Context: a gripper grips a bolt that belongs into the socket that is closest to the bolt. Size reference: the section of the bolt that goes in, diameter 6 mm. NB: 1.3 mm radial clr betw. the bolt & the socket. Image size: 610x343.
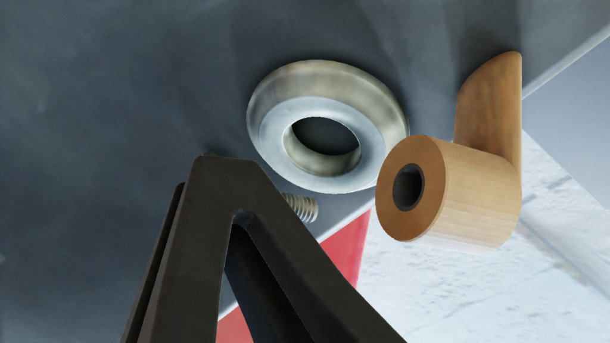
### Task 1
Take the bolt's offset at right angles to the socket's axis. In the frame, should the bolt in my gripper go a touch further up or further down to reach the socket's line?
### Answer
up
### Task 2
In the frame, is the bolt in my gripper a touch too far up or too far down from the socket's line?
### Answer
down
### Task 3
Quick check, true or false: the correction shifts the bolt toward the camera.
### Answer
True
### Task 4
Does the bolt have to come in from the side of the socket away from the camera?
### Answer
Yes
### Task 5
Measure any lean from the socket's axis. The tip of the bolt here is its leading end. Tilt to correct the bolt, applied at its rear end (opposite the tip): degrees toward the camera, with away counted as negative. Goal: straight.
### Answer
4.6°
